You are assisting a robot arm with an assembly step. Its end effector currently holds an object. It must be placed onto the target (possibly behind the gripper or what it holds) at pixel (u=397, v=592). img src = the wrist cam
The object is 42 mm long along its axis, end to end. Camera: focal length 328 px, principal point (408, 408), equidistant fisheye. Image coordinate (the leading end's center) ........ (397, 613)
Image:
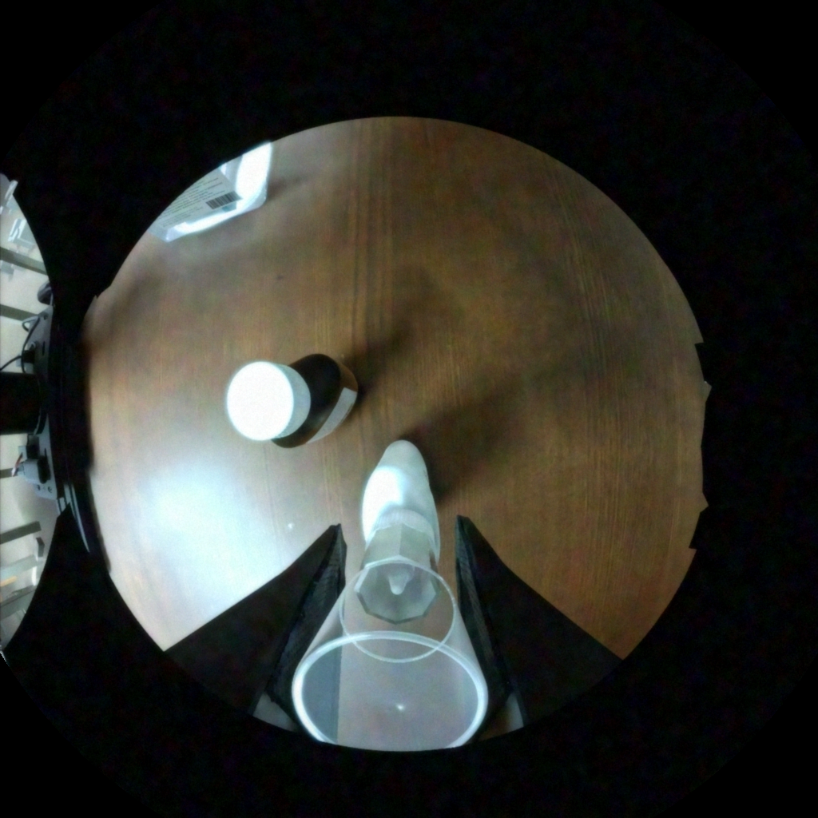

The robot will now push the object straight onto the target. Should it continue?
Not yet. Tilt the object's tail end 14° farther from the camera, pivoting on its leading end. Then push it straight on.
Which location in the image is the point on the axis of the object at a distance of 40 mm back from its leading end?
(388, 704)
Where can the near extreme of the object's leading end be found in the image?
(401, 559)
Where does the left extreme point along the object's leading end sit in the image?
(339, 607)
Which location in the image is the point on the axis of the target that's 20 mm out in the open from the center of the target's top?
(393, 634)
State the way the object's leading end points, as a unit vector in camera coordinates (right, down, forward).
[0.00, 0.22, 0.98]
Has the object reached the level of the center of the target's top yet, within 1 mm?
no
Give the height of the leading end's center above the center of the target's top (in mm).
11.6 mm
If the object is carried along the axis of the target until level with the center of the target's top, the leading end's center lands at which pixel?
(399, 591)
